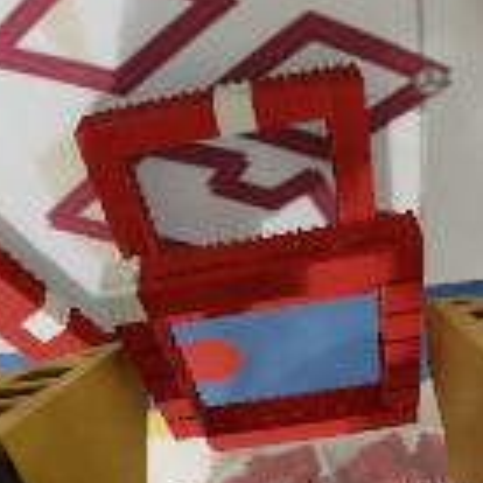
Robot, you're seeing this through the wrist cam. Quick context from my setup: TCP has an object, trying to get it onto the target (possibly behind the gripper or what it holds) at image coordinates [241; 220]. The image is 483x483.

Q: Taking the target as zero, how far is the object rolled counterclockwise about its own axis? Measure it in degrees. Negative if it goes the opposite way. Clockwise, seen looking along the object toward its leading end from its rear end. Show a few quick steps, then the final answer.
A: Across its leading end, its midline runs from (146, 357) to (416, 321)
Matched to the target, that would run from (147, 358) to (416, 319)
So it's rolled about 1° clockwise
Final answer: -1
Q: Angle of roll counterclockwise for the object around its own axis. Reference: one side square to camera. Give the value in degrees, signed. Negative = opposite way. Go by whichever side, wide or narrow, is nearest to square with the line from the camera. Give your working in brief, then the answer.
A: Across its leading end, its midline runs from (146, 357) to (416, 321)
Square to the camera, that would run from (143, 348) to (415, 331)
So it's rolled about 6° counterclockwise
Final answer: 6
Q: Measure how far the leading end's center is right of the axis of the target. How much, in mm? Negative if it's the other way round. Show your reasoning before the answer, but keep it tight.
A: Leading end at (279, 340), target at (241, 220)
Gap along the axis ≈ 18.1 mm
Pushed straight on, it lands at (275, 281)
Its miss has a component of 31.5 px right
Scale that way ≈ 4.64 px/mm
Offset = 31.5 / 4.64 = 6.8 mm
Final answer: 6.8
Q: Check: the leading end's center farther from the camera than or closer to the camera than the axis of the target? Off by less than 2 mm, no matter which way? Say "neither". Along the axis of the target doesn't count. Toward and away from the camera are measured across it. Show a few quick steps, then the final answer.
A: Leading end at (279, 340), target at (241, 220)
Gap along the axis ≈ 18.1 mm
Pushed straight on, it lands at (275, 281)
Its miss has a component of 62.6 px farther from the camera
Scale that way ≈ 3.58 px/mm
Offset = 62.6 / 3.58 = 17.5 mm
Final answer: Farther
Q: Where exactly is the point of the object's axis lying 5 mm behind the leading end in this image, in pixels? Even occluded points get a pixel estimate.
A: (280, 359)
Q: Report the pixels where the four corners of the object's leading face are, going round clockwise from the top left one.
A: (97, 256), (417, 208), (413, 400), (184, 429)
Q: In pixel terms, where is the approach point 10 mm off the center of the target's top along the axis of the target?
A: (241, 250)
